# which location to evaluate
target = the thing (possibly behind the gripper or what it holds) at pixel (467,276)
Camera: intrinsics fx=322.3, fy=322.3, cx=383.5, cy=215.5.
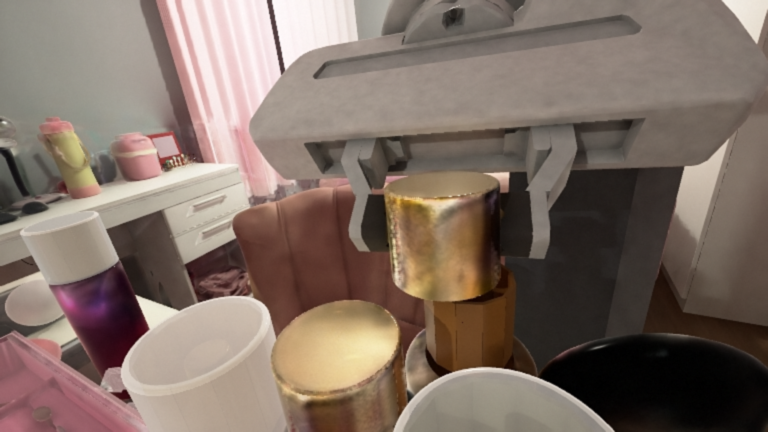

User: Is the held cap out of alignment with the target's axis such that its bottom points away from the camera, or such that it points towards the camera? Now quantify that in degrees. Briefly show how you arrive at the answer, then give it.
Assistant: If it were straight, the held cap would be seen about 58° from end-on
It's seen about 61° from end-on
Its upper end leans 61 - 58 = 3° away from the camera, so its bottom points towards the camera
So: 3° towards

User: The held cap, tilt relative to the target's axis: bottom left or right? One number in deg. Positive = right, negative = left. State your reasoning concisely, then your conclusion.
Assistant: Bottom at (444, 271)
30 mm back along its center line: (441, 195)
If it were straight, that would be at (442, 196)
The difference has a component of 1.7 px left
At about 2.93 px/mm, that's 1.7 / 2.93 = 0.6 mm
Its upper end leans asin(0.6 / 30) = 1° that way, so its bottom points right
So: 1

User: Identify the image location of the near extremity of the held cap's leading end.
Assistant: (442, 302)

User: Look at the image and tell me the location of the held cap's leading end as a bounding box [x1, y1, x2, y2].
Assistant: [392, 249, 500, 302]

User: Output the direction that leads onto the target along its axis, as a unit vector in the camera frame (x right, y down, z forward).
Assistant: [0.09, 0.93, 0.37]

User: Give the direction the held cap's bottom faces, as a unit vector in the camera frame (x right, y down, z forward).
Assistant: [0.10, 0.94, 0.32]

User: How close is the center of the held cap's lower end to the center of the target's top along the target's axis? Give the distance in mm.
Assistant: 2.7 mm

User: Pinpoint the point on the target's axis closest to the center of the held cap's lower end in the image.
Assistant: (467, 270)

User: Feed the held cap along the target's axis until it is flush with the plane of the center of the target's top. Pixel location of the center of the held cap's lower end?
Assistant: (444, 277)
